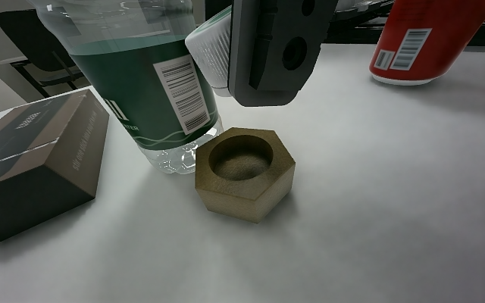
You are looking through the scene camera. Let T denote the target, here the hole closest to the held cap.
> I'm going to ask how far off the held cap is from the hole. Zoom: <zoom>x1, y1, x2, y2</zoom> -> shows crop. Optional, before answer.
<zoom>110, 0, 400, 290</zoom>
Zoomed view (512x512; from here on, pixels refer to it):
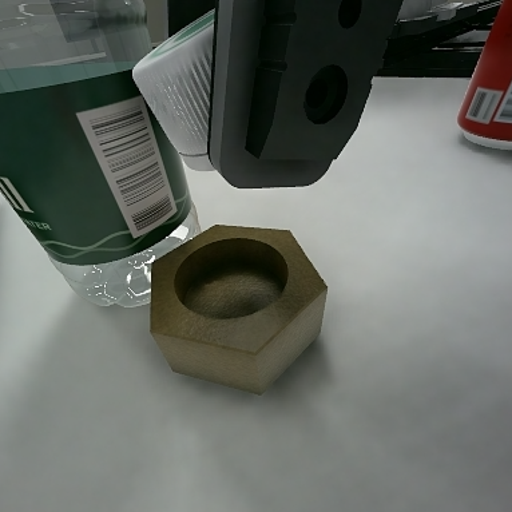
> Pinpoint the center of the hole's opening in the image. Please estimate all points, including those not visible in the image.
(230, 272)
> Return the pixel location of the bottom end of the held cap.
(242, 130)
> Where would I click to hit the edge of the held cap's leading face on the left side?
(185, 158)
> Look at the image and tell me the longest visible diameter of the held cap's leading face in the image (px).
138 px
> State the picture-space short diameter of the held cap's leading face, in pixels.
52 px
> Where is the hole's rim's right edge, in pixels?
(287, 264)
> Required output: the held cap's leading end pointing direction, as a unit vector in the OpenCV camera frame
[0.41, 0.60, 0.69]
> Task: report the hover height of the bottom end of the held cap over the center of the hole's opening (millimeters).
37.6 mm
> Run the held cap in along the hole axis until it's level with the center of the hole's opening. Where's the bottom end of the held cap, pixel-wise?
(254, 255)
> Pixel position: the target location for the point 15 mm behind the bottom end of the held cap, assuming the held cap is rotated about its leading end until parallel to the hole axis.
(234, 45)
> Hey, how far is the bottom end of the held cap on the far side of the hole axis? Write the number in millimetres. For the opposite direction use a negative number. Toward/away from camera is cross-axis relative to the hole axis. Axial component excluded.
6.3
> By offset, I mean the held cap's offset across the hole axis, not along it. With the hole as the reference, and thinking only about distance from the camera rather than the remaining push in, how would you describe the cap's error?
Further from the camera than the target
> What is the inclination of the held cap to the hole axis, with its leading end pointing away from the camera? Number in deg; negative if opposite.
5
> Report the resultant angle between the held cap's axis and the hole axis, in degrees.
18 degrees
